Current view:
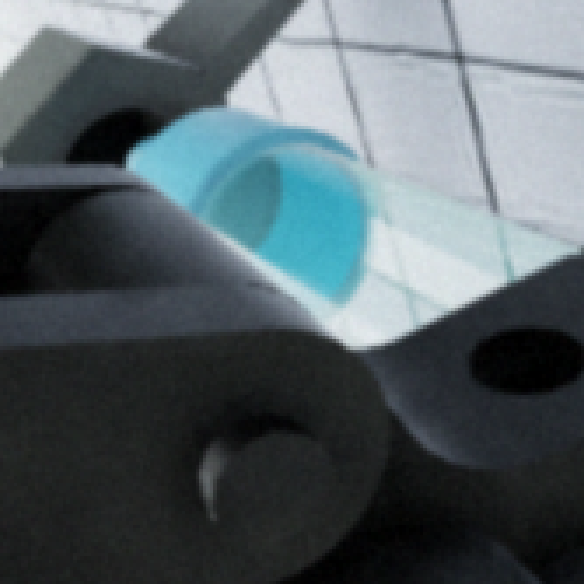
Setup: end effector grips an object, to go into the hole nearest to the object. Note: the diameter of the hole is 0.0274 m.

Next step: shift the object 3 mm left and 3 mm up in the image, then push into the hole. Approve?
Not yet. That move goes the wrong way. Move the object 3 mm left and 3 mm down in the image. Then slide it straight in.
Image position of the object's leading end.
[152, 165]
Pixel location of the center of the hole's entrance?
[129, 178]
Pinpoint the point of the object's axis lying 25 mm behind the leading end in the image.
[211, 200]
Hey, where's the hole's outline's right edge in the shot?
[194, 172]
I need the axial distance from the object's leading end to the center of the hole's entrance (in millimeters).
4 mm
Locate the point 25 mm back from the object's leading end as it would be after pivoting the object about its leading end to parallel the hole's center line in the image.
[209, 202]
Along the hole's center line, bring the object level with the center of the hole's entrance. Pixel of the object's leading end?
[144, 160]
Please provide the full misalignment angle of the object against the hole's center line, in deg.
1 deg
